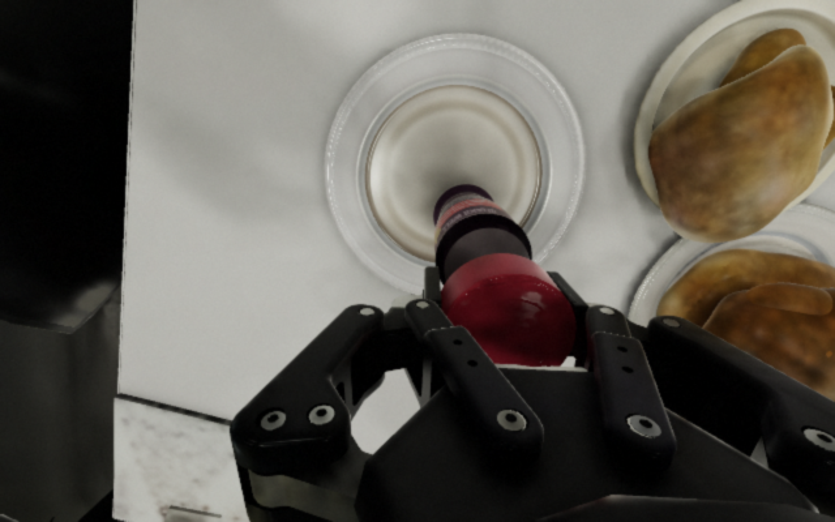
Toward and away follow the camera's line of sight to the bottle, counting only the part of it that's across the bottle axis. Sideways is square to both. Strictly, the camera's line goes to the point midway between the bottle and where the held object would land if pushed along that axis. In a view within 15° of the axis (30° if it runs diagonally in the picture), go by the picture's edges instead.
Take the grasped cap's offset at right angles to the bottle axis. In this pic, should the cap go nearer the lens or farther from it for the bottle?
Nearer
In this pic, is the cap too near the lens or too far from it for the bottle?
Too far
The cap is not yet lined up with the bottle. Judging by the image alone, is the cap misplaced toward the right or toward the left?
Toward the left
